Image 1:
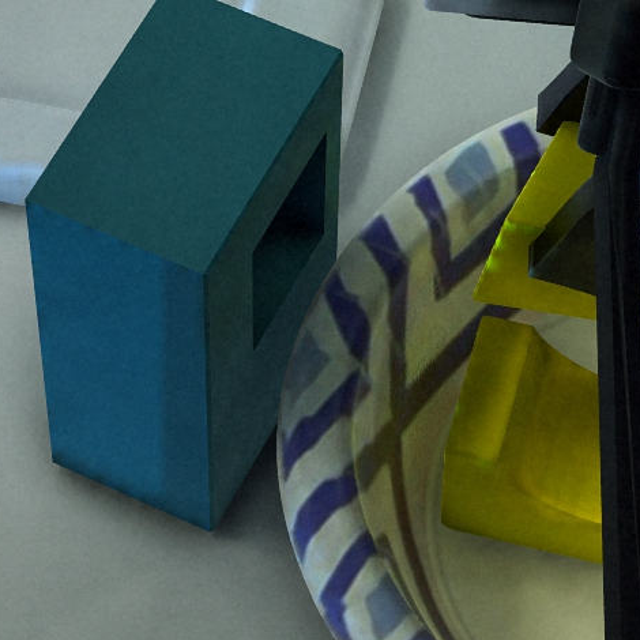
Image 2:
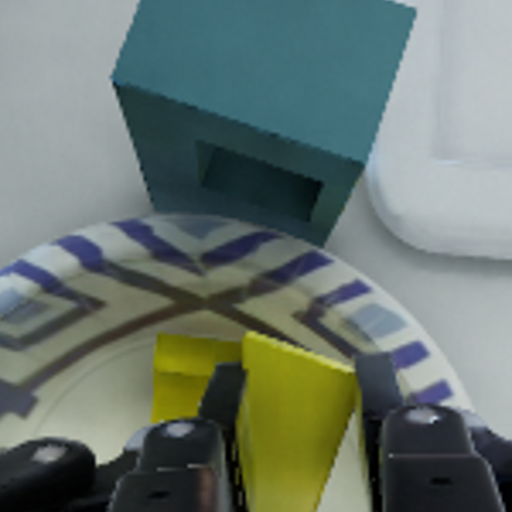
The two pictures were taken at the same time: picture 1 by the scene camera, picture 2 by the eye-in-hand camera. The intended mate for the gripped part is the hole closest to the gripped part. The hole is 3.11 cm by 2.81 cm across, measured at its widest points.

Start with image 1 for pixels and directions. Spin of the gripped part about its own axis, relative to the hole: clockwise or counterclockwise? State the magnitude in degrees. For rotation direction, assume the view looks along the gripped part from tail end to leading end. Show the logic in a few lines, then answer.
Across its leading end, its midline runs from [486, 261] to [550, 152]
Matched to the hole, that would run from [486, 260] to [550, 152]
So it's rolled about 1° counterclockwise
=> 1° counterclockwise

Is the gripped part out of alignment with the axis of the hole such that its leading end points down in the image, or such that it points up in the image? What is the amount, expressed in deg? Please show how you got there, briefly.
Leading end at [518, 206]
10 mm back along its center line: [570, 233]
If it were straight, that would be at [572, 227]
The difference has a component of 6.2 px down in the image
At about 5.87 px/mm, that's 6.2 / 5.87 = 1.1 mm
Its tail end leans asin(1.1 / 10) = 6° that way, so its leading end points up in the image
=> 6° up

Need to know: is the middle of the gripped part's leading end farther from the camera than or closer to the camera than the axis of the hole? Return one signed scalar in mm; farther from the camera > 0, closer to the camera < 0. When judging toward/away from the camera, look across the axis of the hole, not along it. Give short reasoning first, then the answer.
Image 1: leading end at [518, 206], hole at [289, 243]
Image 2: leading end at [302, 351], hole at [256, 184]
Let g be the gap along the axis, d the offset away from image 1's camera, and s the offset downward in image 1
s ≈ -20.8 mm
In image 1 it looks 33.9 mm out along the axis: 0.97 g + 0.25 d = 33.9
In image 2 it looks 20.9 mm across the axis (right is positive): 0.59 d - 0.8 s = 20.9
Solving: g = 33.1 mm, d = 7.2 mm
=> 7.2

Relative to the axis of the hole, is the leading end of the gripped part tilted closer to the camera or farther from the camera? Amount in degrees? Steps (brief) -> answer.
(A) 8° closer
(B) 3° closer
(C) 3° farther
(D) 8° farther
If it were straight, the gripped part would be seen about 79° from end-on
It's seen about 87° from end-on
Its tail end leans 87 - 79 = 8° farther from the camera, so its leading end points closer to the camera
=> A

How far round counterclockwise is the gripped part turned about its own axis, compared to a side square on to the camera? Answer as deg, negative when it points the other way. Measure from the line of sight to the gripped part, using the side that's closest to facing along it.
-32

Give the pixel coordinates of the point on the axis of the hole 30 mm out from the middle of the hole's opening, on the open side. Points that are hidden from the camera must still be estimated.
[447, 308]

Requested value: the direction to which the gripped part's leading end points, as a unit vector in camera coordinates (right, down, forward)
[-0.87, -0.48, 0.11]

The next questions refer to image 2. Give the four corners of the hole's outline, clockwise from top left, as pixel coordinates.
[194, 138], [324, 182], [308, 223], [200, 186]

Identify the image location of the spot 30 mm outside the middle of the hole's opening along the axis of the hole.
[213, 309]

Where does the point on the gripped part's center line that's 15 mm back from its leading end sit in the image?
[278, 417]

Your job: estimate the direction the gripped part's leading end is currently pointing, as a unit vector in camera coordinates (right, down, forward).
[0.34, -0.94, -0.04]

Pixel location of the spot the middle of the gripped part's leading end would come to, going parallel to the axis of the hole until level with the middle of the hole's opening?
[350, 208]

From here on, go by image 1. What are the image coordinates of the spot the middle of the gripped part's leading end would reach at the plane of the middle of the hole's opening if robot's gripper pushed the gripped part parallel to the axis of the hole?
[344, 135]
